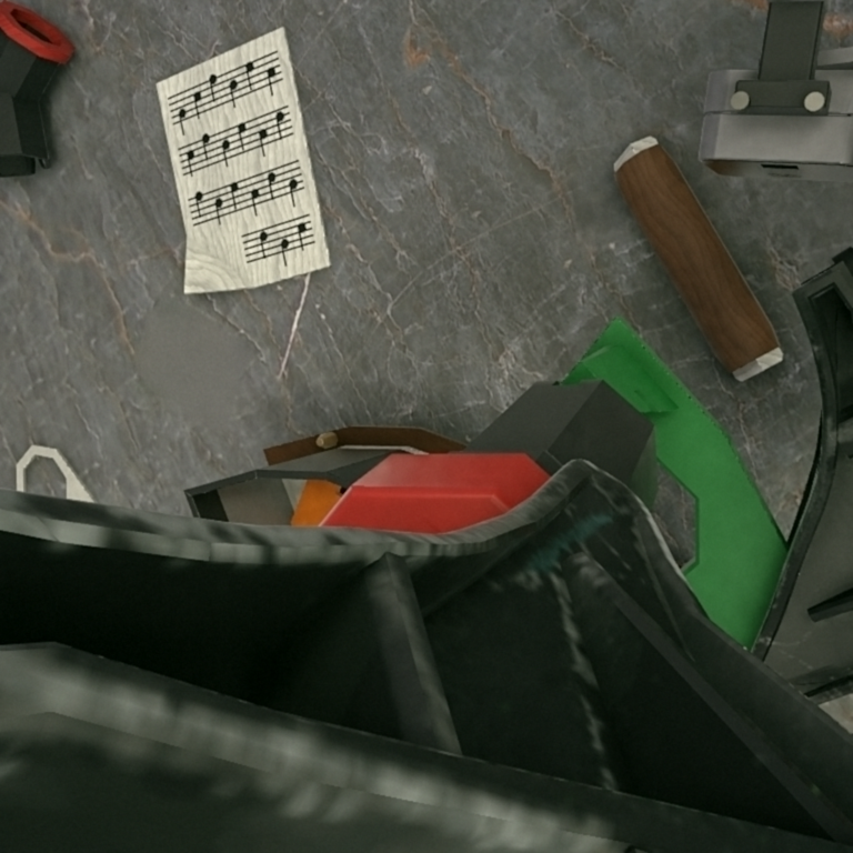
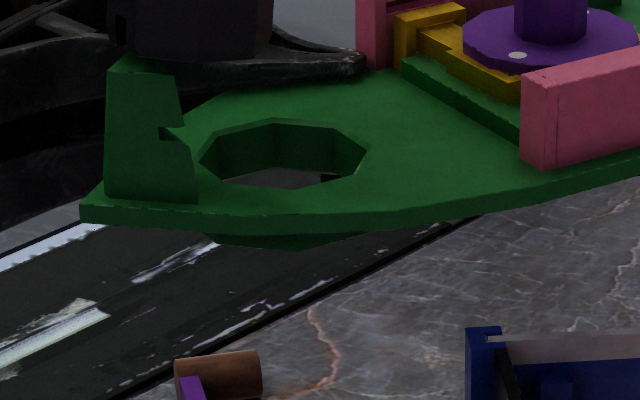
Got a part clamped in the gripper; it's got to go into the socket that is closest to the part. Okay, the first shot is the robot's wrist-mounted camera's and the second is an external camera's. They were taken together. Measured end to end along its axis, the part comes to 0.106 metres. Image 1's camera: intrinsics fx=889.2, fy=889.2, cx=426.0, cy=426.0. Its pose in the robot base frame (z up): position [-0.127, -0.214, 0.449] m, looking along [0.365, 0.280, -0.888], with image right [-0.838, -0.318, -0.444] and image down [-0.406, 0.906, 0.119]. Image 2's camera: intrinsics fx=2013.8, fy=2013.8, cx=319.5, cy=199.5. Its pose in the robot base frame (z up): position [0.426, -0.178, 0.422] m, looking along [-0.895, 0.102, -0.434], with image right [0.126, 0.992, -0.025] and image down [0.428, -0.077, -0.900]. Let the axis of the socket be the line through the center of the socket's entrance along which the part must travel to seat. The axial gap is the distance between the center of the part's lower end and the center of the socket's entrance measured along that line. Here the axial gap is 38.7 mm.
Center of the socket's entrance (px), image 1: (618, 526)
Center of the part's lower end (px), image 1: (578, 453)
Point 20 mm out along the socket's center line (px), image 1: (601, 542)
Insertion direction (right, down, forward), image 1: [0.44, -0.12, 0.89]
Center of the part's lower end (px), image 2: (188, 45)
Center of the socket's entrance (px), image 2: (284, 152)
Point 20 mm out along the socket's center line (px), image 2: (281, 87)
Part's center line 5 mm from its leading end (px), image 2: (189, 27)
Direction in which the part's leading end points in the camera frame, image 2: [-0.07, 0.95, 0.29]
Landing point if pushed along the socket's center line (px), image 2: (196, 176)
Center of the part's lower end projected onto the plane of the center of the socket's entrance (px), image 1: (616, 434)
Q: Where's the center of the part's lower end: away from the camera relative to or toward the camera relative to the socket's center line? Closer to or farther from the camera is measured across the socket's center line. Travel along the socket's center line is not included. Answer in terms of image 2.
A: Toward
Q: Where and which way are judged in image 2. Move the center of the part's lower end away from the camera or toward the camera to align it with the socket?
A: Away
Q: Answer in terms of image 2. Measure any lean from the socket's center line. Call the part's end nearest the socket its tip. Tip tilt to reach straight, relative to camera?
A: 9° away from the camera.
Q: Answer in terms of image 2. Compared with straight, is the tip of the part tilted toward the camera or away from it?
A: The tip is tilted 9° toward the camera.
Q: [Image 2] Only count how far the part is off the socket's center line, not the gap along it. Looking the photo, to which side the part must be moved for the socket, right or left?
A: Right
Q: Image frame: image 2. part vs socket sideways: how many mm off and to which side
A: 25 mm, left
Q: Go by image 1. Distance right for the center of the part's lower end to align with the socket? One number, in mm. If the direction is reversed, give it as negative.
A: 2
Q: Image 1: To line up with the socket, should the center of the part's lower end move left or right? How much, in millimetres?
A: Right, 2 mm
